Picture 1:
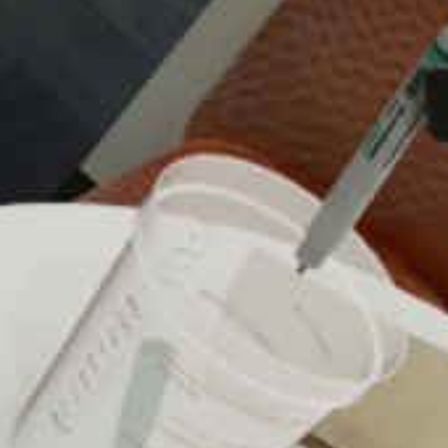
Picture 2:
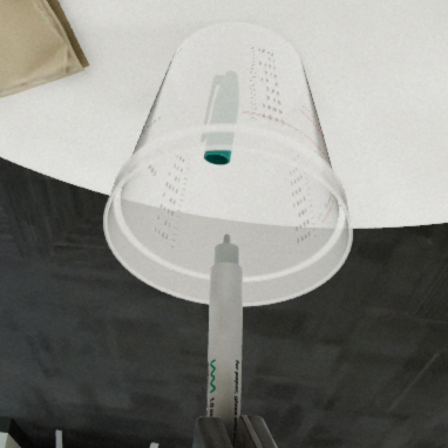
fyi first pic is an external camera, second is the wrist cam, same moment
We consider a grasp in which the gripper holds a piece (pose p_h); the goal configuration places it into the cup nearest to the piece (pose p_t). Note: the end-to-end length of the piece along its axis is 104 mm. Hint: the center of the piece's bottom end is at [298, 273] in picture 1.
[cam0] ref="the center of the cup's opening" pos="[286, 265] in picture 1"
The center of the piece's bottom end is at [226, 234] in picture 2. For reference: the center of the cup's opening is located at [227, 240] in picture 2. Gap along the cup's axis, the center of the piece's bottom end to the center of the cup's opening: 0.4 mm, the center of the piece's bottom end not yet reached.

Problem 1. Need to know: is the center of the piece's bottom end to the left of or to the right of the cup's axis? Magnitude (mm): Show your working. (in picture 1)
Leading end at [298, 273], cup at [286, 265]
Gap along the axis ≈ 0.4 mm
Pushed straight in, it lands at [297, 274]
Its miss has a component of 13.7 px right
Scale that way ≈ 3.23 px/mm
Offset = 13.7 / 3.23 = 4.2 mm
=> 4.2 mm right
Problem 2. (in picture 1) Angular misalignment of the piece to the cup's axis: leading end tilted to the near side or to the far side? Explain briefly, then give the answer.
If it were straight, the piece would be seen about 59° from end-on
It's seen about 57° from end-on
Its back end leans 59 - 57 = 2° to the near side, so its leading end points to the far side
=> Far side
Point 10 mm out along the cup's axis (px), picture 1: [305, 244]
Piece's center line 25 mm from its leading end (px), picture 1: [336, 216]
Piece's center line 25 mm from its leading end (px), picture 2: [226, 294]
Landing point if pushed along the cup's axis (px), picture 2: [226, 233]
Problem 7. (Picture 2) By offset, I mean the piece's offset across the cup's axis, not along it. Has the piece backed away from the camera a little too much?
No
